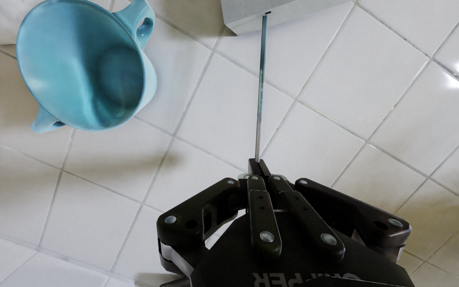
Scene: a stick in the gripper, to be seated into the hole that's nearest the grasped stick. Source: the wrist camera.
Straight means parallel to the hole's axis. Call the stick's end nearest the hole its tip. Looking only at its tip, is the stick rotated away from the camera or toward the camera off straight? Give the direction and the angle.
Away from the camera, 12°

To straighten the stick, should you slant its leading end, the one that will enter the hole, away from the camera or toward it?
toward

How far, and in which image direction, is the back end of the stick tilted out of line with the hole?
9° to the left

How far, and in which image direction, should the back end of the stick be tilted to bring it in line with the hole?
9° to the right

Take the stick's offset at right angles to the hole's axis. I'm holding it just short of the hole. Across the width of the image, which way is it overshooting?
To the left.

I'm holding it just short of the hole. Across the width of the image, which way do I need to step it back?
To the right.
